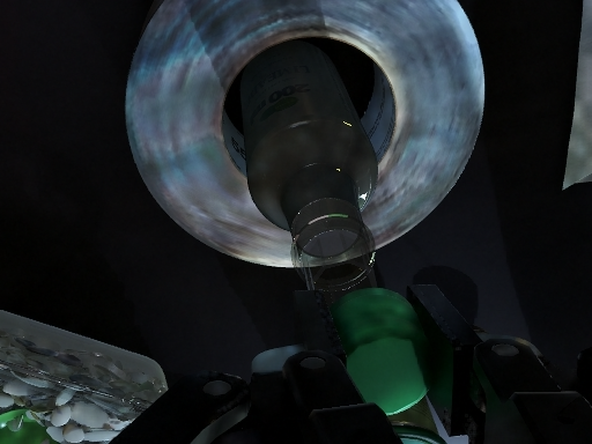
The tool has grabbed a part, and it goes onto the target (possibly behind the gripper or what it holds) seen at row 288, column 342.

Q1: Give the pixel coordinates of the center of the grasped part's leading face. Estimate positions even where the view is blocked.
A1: (368, 329)
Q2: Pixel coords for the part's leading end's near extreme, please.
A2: (357, 289)
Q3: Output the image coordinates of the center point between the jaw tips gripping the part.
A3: (364, 323)
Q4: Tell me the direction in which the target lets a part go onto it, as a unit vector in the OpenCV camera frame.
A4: [-0.10, -0.53, 0.84]
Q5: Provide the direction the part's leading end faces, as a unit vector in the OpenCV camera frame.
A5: [-0.11, -0.45, 0.89]
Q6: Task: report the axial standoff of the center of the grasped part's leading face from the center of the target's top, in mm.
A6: 20.3 mm
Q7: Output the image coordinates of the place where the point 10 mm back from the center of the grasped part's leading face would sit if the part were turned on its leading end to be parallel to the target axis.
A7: (376, 356)
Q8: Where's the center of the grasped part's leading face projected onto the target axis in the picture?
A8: (355, 337)
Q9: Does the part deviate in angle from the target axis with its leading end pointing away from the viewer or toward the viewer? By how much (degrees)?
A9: away, 5°
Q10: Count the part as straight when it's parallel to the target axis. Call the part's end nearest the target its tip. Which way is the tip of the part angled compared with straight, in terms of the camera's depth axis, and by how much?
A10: Away from the camera, 5°
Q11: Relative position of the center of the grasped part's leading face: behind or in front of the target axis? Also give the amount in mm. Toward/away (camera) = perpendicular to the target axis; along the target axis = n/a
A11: in front, 1.6 mm
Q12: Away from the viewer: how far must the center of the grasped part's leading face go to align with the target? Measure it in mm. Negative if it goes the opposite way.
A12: 1.6
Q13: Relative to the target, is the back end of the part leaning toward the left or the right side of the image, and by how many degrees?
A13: Toward the right side, 2 degrees
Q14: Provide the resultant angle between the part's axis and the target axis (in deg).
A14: 6°
